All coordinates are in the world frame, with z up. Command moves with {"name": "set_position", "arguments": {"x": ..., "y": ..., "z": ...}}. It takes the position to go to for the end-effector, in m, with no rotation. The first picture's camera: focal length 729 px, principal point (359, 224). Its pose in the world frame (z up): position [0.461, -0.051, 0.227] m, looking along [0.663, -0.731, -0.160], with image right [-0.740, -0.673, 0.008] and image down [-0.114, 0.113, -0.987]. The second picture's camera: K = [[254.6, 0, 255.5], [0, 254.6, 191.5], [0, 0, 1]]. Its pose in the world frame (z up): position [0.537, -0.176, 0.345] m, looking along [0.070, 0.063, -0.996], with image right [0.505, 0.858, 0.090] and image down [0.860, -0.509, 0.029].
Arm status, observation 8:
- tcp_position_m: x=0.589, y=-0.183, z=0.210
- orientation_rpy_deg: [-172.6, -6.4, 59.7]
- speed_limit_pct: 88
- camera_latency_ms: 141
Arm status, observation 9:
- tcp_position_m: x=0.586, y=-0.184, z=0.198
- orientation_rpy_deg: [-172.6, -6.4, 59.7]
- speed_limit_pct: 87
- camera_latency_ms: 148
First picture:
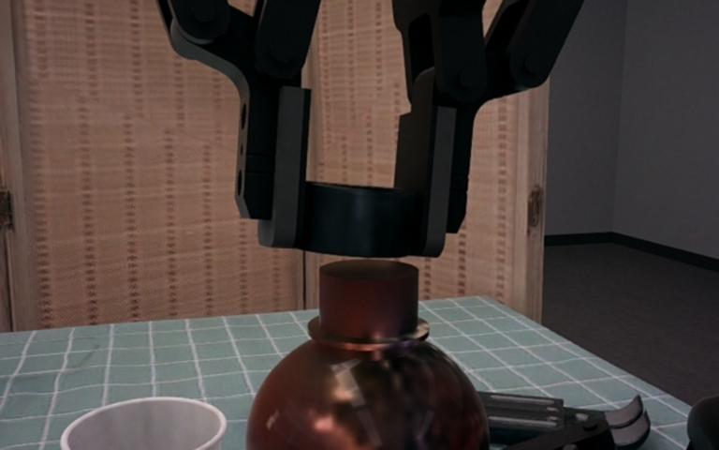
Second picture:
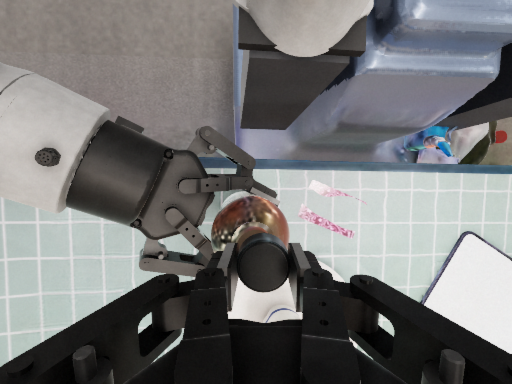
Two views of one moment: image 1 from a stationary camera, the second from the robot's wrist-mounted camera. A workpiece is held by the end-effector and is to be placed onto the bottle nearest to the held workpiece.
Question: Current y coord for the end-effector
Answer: -0.184 m

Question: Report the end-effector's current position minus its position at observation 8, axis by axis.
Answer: x=-0.003, y=-0.001, z=-0.012

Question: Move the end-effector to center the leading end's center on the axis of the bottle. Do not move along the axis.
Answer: {"name": "set_position", "arguments": {"x": 0.581, "y": -0.186, "z": 0.198}}
